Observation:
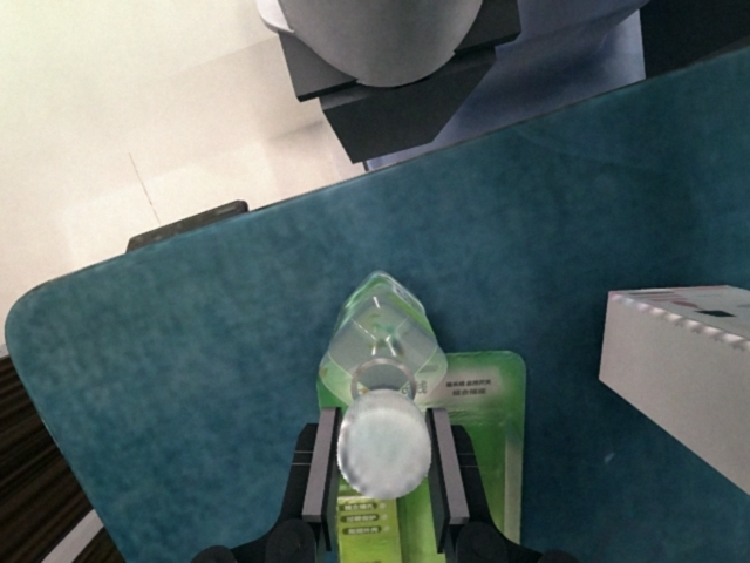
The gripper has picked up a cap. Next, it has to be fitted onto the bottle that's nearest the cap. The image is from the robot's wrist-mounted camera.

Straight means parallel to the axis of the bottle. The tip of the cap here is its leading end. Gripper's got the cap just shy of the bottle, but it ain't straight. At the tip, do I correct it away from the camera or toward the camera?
Toward
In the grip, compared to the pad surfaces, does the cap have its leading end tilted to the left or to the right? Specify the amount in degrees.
0°
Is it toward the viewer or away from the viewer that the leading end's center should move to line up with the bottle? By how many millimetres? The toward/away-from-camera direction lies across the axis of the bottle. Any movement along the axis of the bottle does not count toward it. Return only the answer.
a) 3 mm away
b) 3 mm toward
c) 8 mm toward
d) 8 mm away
a
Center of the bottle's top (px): (383, 389)
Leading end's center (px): (383, 429)
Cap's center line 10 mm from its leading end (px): (384, 443)
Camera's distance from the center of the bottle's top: 17.6 cm
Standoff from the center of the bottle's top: 37 mm
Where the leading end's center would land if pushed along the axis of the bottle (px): (382, 382)
